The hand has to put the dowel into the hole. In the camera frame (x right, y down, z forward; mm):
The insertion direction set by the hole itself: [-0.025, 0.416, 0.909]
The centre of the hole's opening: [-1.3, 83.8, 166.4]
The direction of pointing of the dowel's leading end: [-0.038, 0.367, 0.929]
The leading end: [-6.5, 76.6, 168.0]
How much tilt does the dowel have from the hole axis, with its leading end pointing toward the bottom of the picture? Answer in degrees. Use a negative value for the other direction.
-3
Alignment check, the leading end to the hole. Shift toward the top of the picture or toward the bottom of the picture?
down
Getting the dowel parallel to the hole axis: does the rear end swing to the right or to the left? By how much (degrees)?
left, 1 degree
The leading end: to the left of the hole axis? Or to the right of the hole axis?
left
